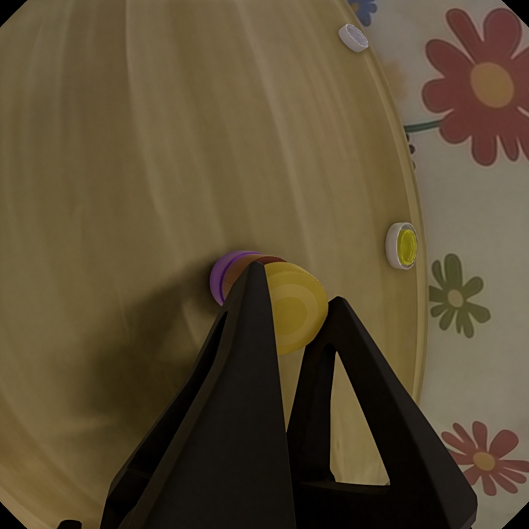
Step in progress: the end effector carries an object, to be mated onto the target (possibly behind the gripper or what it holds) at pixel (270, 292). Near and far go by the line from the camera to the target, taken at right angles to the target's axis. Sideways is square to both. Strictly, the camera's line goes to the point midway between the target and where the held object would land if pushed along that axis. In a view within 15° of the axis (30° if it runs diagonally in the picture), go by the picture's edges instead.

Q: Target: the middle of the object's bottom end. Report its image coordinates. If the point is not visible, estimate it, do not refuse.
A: (277, 303)
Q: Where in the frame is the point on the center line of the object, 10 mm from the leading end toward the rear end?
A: (286, 316)
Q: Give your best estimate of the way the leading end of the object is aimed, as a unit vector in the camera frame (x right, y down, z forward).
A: [-0.24, -0.24, 0.94]
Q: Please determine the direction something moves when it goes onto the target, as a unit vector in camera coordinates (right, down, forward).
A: [-0.46, -0.08, 0.89]
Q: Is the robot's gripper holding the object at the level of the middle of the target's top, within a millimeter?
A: No
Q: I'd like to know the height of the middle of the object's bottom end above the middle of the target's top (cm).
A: 1.4 cm
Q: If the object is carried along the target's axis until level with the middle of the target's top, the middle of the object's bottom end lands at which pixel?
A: (259, 295)
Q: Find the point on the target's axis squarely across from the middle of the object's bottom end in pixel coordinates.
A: (288, 299)
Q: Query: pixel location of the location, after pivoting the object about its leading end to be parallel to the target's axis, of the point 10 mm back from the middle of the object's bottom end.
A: (293, 310)
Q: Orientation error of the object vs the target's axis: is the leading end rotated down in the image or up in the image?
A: Up
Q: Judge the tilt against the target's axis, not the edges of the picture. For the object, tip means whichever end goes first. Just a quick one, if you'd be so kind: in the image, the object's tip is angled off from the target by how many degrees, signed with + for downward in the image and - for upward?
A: -14°
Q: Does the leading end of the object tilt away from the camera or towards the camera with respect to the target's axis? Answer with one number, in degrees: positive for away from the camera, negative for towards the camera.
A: 8
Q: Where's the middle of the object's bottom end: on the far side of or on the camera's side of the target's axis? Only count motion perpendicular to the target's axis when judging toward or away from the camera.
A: Camera's side
